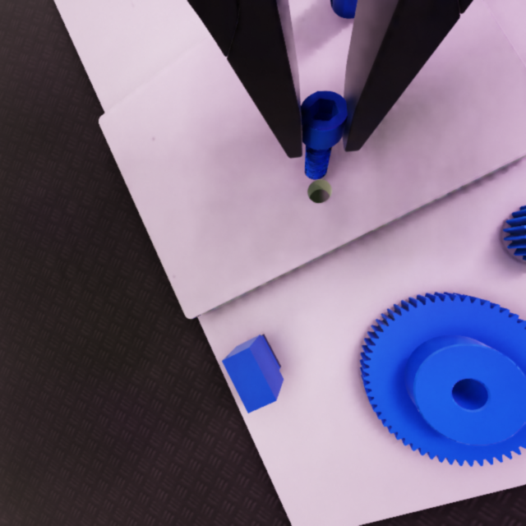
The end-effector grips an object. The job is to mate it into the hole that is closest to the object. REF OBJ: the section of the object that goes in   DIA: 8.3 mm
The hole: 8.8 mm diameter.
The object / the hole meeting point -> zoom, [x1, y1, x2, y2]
[250, 100, 370, 220]
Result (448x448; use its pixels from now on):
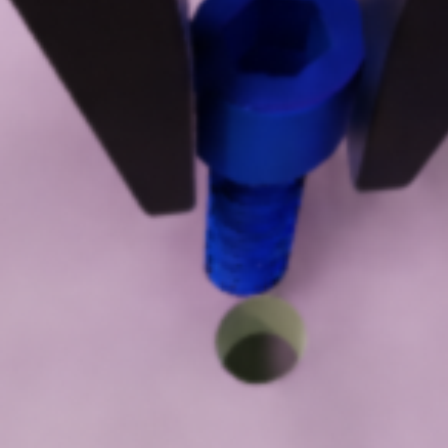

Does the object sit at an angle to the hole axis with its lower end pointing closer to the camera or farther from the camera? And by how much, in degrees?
14° closer

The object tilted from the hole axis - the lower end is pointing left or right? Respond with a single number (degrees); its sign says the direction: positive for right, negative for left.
-7

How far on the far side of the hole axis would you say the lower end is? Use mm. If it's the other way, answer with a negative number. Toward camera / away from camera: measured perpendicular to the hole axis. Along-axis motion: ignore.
+7

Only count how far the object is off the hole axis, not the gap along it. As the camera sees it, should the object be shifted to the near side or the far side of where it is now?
the near side

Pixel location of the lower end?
(245,262)

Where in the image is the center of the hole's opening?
(260,339)

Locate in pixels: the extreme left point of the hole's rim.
(216,344)

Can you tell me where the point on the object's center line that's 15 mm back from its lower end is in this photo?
(261,158)

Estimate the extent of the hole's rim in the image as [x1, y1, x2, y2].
[216, 296, 304, 383]

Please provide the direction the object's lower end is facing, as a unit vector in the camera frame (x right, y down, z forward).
[0.11, 0.24, 0.97]

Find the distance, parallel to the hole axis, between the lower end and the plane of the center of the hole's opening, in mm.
Hard to tell when looking along the axis: probably 0 to 11 mm. A look from the side would settle it.

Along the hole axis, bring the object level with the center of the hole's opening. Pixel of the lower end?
(246,276)
